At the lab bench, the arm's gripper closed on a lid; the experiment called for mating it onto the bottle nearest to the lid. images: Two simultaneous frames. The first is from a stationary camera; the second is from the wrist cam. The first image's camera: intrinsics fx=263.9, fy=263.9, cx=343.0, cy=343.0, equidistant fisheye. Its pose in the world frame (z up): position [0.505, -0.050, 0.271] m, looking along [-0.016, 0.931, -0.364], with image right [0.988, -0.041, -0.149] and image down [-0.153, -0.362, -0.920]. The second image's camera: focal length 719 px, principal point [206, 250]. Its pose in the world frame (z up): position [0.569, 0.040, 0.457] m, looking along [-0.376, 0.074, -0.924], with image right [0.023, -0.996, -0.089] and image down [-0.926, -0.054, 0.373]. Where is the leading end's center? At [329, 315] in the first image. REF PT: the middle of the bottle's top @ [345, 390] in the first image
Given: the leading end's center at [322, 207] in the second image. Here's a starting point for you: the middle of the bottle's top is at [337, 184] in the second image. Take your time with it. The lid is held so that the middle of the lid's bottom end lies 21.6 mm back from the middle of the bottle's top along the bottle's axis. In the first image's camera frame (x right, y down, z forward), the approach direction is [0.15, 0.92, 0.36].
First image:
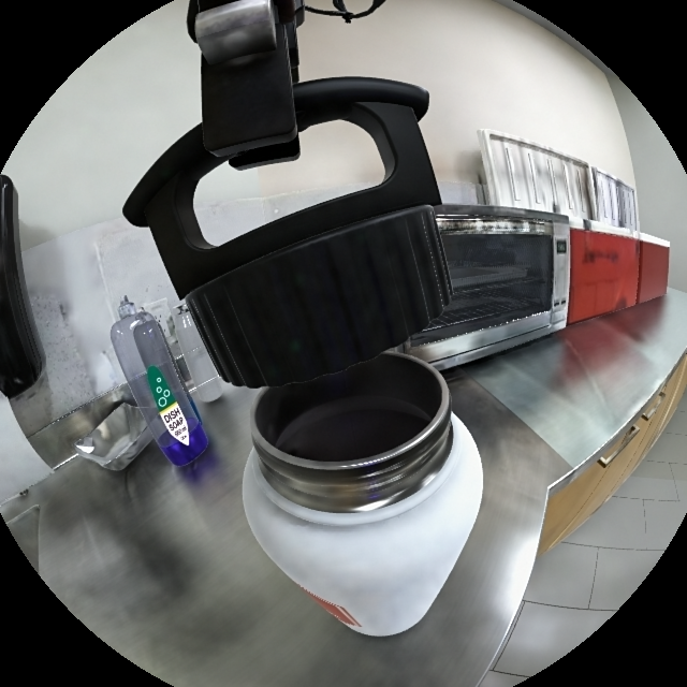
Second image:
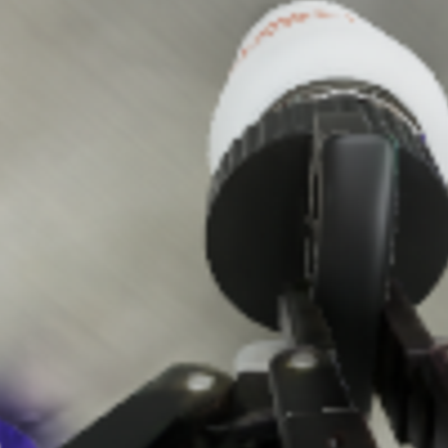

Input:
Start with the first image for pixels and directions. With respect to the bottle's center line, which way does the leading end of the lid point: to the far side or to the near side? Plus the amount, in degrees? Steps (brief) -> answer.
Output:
If it were straight, the lid would be seen about 75° from end-on
It's seen about 74° from end-on
Its tail end leans 75 - 74 = 1° to the near side, so its leading end points to the far side
So: Far side, 1°
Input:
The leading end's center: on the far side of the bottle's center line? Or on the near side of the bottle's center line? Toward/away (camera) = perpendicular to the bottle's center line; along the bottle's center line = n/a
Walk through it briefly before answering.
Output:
The first image: leading end at [329, 315], bottle at [345, 390]
The second image: leading end at [322, 207], bottle at [337, 184]
Let g be the gap along the axis, d the offset away from the first image's camera, and s the offset to the right in the first image
s ≈ -0.9 mm
In the first image it looks 21.5 mm out along the axis: 0.85 g + 0.52 d = 21.5
In the second image it looks -6.0 mm across the axis (right is positive): -0.96 d + 0.29 s = -6.0
Solving: g = 21.6 mm, d = 6.0 mm
So: Far side
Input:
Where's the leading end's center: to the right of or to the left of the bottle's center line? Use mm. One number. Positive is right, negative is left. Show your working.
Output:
Leading end at [329, 315], bottle at [345, 390]
Gap along the axis ≈ 21.6 mm
Pushed straight on, it lands at [341, 381]
Its miss has a component of 2.9 px left
Scale that way ≈ 3.3 px/mm
Offset = 2.9 / 3.3 = 0.9 mm
So: -0.9
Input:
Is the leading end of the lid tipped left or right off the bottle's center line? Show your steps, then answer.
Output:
Leading end at [329, 315]
30 mm back along its center line: [292, 213]
If it were straight, that would be at [311, 209]
The difference has a component of 19.9 px left
At about 3.8 px/mm, that's 19.9 / 3.8 = 5.2 mm
Its tail end leans asin(5.2 / 30) = 10° that way, so its leading end points right
So: Right
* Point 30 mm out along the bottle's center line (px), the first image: [328, 288]
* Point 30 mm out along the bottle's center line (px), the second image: [345, 214]
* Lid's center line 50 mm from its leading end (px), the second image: [340, 308]
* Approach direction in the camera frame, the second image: [0.09, -0.37, 0.92]
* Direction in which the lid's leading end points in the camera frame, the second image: [0.05, -0.53, 0.85]
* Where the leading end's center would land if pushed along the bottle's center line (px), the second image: [318, 186]
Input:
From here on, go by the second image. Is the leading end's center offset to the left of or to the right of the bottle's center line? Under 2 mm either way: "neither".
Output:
Left
